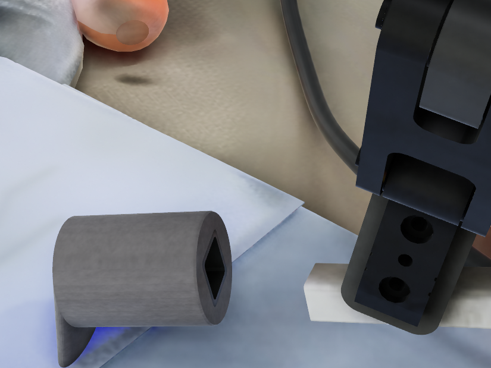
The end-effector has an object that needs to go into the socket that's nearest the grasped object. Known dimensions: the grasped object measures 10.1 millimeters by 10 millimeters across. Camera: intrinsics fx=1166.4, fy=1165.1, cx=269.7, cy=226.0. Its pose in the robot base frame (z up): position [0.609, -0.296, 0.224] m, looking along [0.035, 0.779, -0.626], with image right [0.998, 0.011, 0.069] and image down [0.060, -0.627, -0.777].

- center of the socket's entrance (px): (214, 268)
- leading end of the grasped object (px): (313, 291)
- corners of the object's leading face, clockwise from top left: (316, 261), (323, 297), (311, 322), (303, 286)
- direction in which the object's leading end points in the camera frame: [-0.93, -0.01, 0.38]
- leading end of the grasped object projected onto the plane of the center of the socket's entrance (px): (208, 293)

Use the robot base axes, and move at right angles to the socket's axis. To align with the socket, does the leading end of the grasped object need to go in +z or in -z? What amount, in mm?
1 mm +z

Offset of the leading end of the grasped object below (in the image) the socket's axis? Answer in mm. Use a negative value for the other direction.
6

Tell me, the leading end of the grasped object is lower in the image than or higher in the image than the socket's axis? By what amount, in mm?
6 mm lower

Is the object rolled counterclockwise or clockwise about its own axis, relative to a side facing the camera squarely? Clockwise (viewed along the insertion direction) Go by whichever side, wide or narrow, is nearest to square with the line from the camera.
counterclockwise

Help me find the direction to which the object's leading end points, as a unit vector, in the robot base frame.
[-0.91, 0.29, -0.29]

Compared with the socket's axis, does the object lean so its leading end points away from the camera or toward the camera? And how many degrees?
6 degrees away

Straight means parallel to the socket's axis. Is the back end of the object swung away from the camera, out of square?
No

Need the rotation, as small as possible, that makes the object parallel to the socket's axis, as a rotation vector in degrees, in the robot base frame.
[-1, 2, 6]

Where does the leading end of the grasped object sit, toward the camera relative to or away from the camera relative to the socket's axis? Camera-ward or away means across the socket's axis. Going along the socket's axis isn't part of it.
toward

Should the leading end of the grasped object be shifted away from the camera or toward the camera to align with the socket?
away

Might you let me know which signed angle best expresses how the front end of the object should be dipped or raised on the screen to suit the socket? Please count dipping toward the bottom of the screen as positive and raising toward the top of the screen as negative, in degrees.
+3°

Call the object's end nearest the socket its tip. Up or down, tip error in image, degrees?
Up 3°

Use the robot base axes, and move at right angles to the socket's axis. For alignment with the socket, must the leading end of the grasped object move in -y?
no
